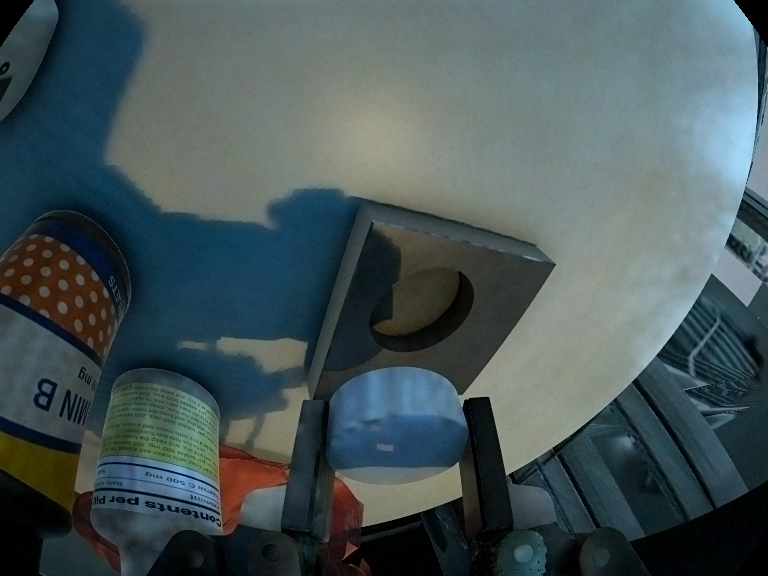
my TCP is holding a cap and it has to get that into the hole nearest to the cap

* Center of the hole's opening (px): (424, 314)
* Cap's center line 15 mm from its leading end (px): (399, 455)
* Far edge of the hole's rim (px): (434, 345)
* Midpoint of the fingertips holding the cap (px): (397, 415)
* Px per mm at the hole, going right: 2.8
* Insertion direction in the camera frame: [-0.28, -0.61, 0.74]
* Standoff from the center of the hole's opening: 30.5 mm
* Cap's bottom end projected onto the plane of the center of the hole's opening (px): (368, 340)
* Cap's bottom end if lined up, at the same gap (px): (461, 381)

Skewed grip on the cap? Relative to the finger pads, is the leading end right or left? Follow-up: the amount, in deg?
Left, 6 degrees

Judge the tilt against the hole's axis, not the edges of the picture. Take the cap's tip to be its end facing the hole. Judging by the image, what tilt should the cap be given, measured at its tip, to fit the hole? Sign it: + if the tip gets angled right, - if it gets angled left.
-9°

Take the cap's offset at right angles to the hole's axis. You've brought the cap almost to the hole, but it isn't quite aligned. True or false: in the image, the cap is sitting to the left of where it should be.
True

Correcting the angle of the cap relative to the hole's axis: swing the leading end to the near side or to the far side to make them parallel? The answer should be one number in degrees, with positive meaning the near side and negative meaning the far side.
13

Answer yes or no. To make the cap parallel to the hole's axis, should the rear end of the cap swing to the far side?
Yes
